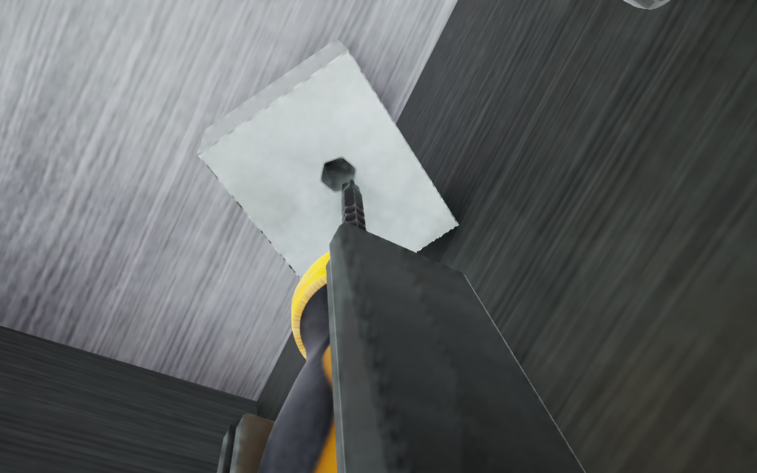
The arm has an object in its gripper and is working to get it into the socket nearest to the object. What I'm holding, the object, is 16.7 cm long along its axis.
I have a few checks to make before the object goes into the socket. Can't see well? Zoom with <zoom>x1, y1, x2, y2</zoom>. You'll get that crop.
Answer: <zoom>290, 130, 400, 240</zoom>
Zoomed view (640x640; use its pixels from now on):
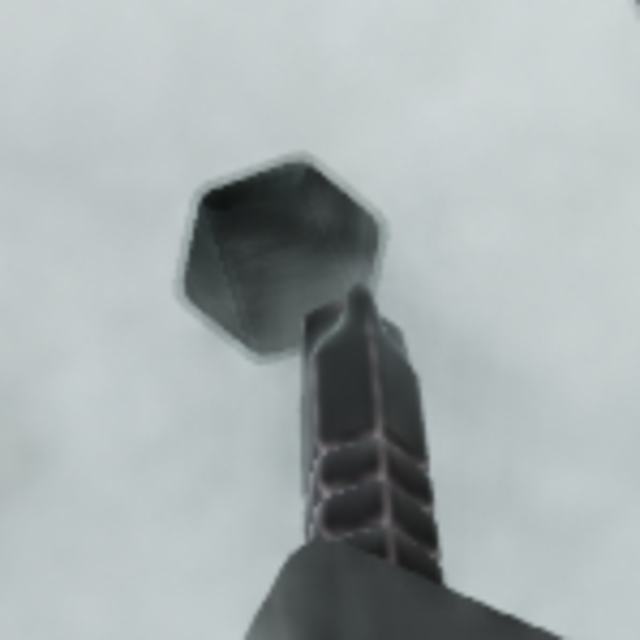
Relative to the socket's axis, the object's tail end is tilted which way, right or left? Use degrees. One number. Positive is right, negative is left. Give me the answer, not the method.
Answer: -6
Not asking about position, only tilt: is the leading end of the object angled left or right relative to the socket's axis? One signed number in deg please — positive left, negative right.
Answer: -6
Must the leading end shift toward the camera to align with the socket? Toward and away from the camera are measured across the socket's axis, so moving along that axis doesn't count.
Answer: No
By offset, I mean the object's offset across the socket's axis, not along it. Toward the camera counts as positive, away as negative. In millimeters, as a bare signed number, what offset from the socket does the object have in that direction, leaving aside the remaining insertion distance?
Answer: 1.2
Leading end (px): [351, 302]
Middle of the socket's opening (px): [281, 259]
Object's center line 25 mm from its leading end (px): [367, 483]
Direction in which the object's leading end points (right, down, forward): [-0.07, -0.41, 0.91]
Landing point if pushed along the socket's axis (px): [319, 222]
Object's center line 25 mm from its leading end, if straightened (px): [422, 475]
